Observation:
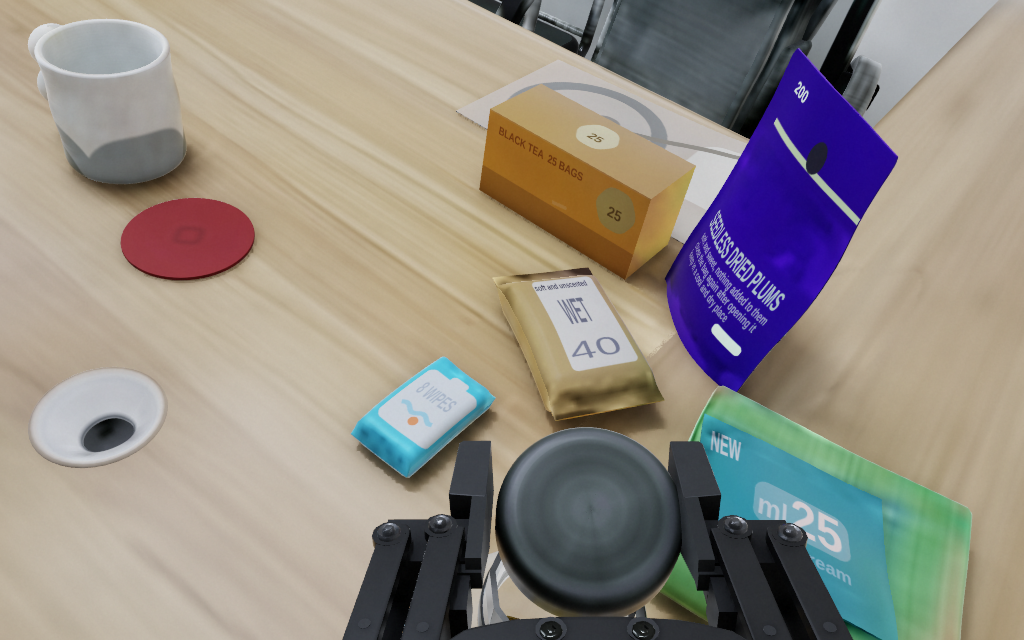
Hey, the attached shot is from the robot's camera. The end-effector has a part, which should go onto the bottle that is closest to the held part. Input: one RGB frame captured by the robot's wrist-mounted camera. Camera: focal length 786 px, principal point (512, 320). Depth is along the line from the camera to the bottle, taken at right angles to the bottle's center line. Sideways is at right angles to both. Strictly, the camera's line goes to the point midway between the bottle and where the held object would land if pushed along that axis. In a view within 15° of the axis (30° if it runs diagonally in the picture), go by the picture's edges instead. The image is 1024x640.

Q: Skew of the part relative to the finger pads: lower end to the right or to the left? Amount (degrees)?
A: 1 degree left

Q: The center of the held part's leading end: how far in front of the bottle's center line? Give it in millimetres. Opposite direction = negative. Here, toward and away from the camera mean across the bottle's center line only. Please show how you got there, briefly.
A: Lower end at (586, 527), bottle at (564, 585)
Gap along the axis ≈ 14.4 mm
Pushed straight on, it lands at (574, 558)
Its miss has a component of 28.2 px away from the viewer
Scale that way ≈ 3.79 px/mm
Offset = 28.2 / 3.79 = 7.4 mm
Answer: -7.4

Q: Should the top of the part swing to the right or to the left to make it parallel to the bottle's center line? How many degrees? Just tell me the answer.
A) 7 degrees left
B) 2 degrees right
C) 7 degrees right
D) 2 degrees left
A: B

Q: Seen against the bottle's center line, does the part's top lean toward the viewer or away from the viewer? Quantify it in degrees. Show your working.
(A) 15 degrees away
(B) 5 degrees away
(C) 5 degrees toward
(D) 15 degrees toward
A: If it were straight, the part would be seen about 33° from end-on
It's seen about 18° from end-on
Its top leans 33 - 18 = 15° toward the viewer, so its lower end points away from the viewer
Answer: D

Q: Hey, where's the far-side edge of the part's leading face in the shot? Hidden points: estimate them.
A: (616, 449)

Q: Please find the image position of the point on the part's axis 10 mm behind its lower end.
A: (590, 513)

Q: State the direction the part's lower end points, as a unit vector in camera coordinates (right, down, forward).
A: [0.00, 0.53, 0.84]

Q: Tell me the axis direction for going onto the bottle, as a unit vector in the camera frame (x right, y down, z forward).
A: [-0.14, 0.70, 0.70]
